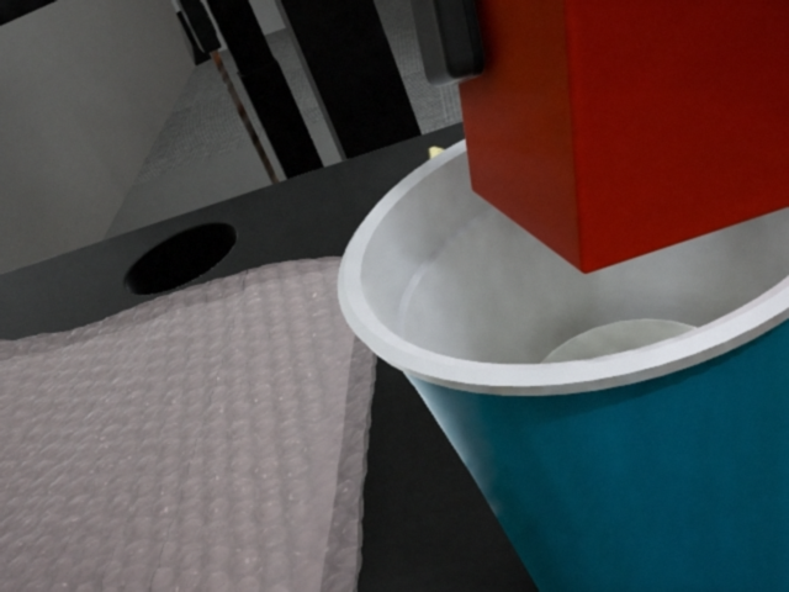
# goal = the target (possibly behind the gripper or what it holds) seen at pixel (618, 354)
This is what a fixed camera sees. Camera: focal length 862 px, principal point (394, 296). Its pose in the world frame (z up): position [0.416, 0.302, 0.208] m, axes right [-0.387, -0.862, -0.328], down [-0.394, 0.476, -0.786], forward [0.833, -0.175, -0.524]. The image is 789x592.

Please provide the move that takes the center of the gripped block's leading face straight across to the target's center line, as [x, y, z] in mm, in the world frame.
[10.6, 3.9, 0.0]

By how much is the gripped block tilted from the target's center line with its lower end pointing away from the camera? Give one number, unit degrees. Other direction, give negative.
-5

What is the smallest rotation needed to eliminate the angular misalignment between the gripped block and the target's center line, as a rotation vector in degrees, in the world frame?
[-11, 0, 0]

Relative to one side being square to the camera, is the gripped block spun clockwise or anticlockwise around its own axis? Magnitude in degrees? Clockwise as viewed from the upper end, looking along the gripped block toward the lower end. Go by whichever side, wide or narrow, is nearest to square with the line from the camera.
32 degrees anticlockwise

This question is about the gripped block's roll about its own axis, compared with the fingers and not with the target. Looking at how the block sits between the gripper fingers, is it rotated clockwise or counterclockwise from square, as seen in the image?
Counterclockwise

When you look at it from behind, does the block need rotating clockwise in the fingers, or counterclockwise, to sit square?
clockwise

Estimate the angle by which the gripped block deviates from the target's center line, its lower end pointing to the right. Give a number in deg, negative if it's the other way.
-9

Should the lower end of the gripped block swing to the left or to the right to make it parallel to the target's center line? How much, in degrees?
9 degrees right

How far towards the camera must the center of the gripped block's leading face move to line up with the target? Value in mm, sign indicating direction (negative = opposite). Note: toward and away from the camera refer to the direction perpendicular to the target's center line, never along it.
-7.4

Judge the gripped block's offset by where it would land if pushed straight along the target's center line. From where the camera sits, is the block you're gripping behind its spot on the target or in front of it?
In front

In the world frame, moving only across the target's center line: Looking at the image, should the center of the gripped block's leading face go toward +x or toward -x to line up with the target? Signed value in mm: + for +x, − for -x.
10.6
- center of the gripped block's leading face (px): (626, 196)
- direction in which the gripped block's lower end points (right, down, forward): [0.16, 0.86, 0.48]
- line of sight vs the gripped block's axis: 66 degrees
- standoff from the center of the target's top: 42.9 mm
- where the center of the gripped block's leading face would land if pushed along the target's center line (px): (664, 368)
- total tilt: 11 degrees
